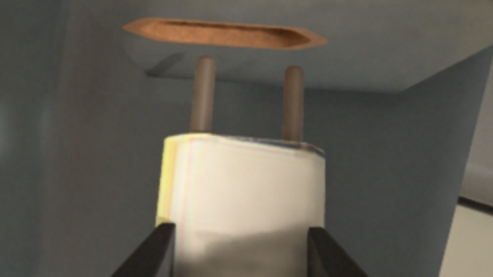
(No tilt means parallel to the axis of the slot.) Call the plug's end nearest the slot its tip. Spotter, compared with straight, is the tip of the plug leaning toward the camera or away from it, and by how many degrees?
Away from the camera, 10.2°

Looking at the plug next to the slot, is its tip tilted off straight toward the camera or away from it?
Its tip is tilted off away from the camera.

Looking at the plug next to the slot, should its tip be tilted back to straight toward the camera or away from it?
Its tip should be tilted back toward the camera.

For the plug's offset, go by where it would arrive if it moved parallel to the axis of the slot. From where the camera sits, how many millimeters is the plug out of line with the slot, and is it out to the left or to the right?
6.1 mm, to the right

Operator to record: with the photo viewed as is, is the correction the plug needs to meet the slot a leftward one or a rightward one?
Leftward

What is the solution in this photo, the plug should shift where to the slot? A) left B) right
A
